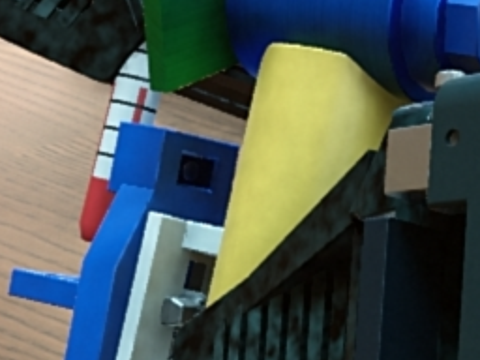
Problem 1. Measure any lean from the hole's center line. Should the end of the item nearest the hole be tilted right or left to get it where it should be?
right
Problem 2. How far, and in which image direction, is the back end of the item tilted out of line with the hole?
3° to the right
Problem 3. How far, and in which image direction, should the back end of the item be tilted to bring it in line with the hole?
3° to the left
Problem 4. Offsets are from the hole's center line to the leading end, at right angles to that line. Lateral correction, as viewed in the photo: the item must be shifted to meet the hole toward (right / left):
Left
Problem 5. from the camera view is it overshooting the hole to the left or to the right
to the right
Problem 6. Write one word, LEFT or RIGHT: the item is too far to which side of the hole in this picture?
RIGHT
